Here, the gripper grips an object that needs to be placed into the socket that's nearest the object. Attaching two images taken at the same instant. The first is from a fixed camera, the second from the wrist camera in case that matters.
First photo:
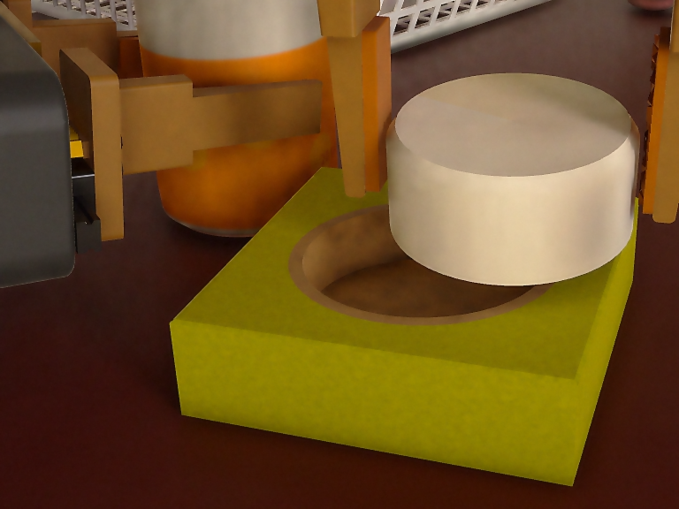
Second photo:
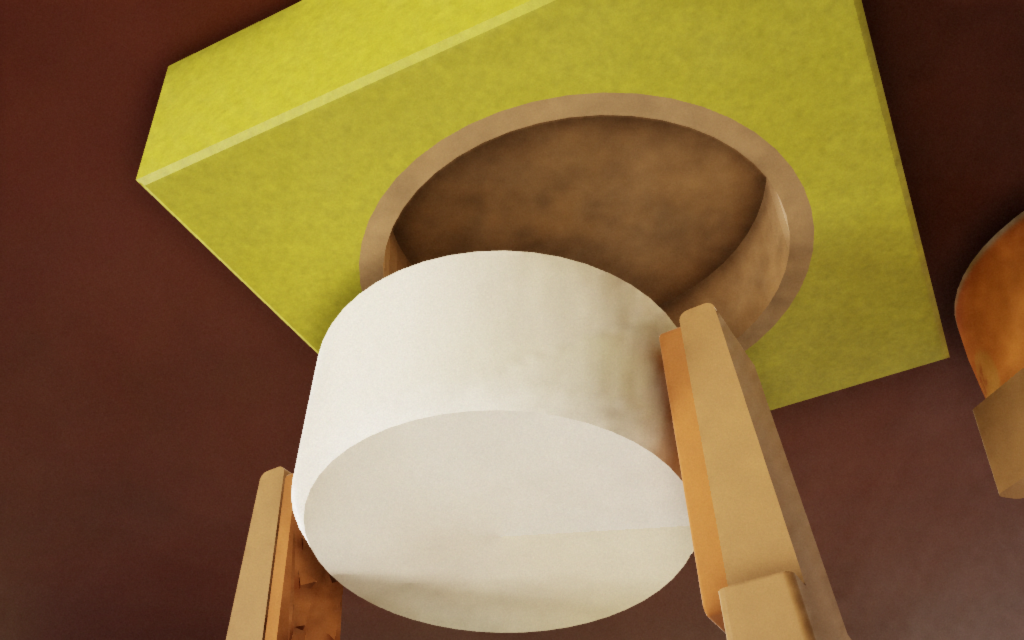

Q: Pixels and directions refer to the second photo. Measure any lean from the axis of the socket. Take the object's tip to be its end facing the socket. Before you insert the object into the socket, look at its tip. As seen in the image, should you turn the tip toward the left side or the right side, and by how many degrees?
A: The left side, 3 degrees
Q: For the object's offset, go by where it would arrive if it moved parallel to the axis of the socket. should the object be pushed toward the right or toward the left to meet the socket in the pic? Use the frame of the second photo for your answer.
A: toward the right
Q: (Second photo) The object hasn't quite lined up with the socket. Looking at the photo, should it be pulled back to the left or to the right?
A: It should be pulled back to the right.
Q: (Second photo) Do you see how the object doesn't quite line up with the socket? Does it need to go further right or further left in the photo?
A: It needs to go further right.
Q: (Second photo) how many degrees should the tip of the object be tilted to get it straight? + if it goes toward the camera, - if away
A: +5°
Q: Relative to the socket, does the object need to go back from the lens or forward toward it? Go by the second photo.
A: Forward toward the lens, 14.1 mm.
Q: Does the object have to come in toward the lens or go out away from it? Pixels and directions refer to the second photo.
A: in
